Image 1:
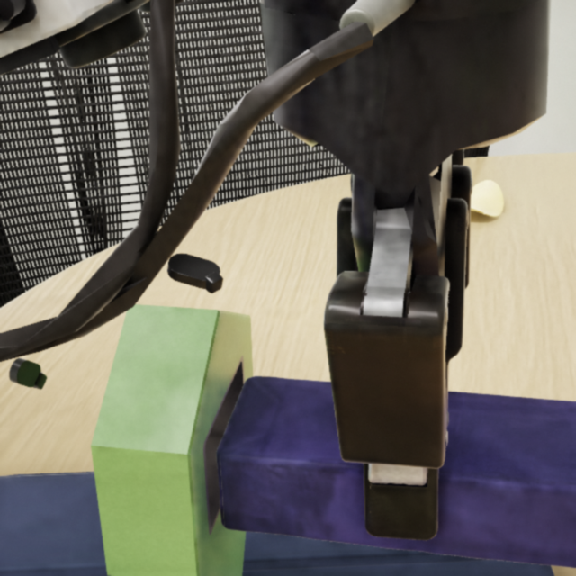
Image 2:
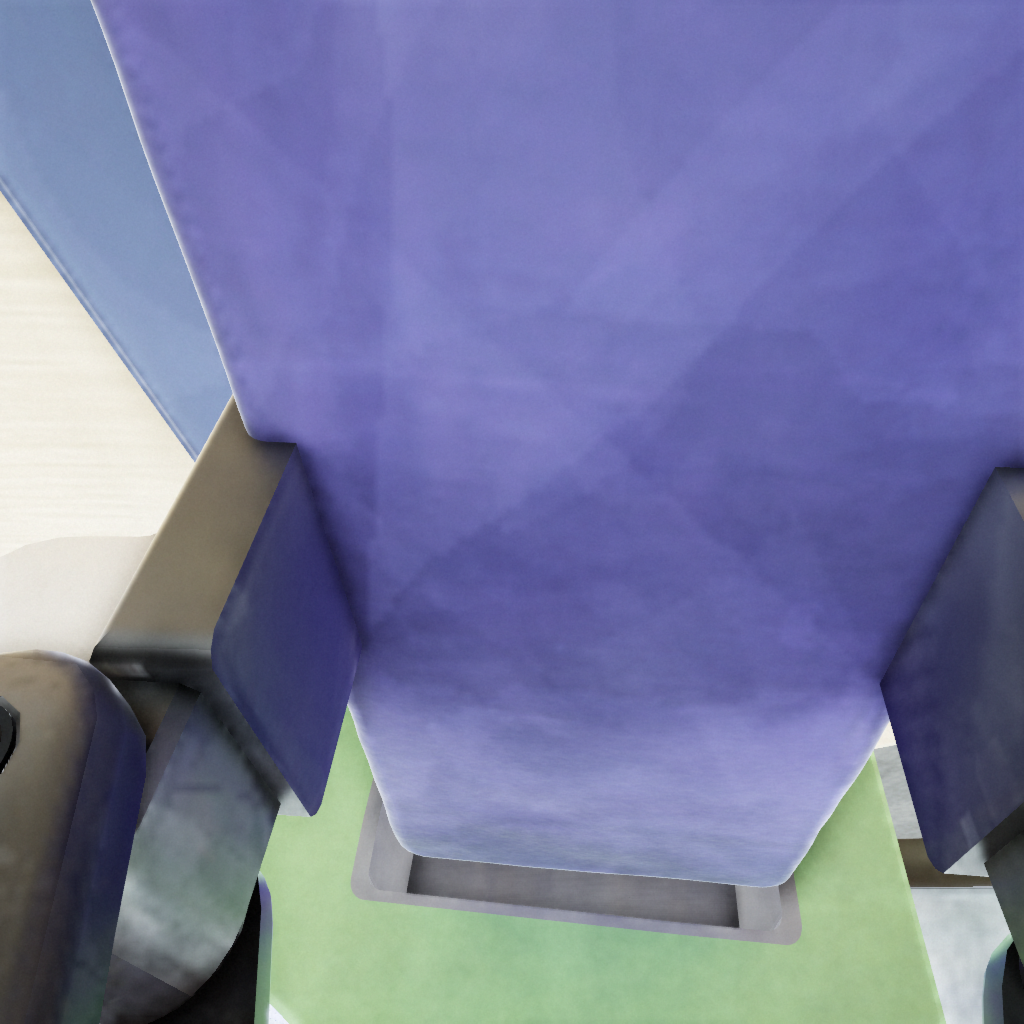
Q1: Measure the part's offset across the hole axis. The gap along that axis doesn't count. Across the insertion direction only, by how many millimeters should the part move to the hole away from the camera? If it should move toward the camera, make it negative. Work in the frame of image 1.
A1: +1.0 mm
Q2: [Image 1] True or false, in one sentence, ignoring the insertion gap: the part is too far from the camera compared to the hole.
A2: False, it is not too far from the camera.
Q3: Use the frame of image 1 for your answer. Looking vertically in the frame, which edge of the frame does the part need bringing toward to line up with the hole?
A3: The top edge
